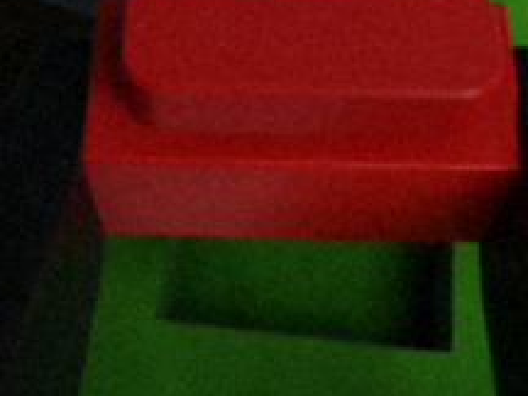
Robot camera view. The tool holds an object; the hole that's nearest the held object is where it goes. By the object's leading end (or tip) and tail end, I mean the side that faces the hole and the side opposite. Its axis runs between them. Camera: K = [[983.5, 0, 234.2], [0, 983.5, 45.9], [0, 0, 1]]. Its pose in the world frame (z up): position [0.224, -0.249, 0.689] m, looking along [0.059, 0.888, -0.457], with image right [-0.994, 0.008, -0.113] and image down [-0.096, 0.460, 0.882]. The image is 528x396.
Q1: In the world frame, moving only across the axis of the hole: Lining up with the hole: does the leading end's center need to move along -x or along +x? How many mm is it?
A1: 4 mm -x
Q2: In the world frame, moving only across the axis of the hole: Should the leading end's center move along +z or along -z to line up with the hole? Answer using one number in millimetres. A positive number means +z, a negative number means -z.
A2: 0
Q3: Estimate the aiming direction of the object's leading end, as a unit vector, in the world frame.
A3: [0.00, 1.00, 0.06]
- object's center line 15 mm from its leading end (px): (299, 79)
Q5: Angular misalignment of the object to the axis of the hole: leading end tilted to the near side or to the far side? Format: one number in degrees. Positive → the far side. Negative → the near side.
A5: -3
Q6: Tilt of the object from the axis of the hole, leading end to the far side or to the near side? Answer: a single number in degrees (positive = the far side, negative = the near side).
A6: -3
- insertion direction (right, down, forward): [0.01, 0.46, 0.89]
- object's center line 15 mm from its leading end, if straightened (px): (298, 89)
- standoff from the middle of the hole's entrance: 34 mm
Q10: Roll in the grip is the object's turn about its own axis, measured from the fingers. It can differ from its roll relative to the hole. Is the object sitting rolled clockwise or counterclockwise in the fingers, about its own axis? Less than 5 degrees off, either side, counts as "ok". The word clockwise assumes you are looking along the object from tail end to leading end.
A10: ok
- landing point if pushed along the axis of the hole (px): (278, 261)
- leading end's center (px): (289, 160)
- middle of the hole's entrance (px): (308, 266)
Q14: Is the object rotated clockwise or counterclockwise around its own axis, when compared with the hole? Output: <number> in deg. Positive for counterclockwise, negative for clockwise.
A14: 5
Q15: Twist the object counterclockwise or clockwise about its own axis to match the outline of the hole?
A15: clockwise
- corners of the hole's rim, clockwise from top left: (174, 186), (453, 215), (452, 353), (155, 319)
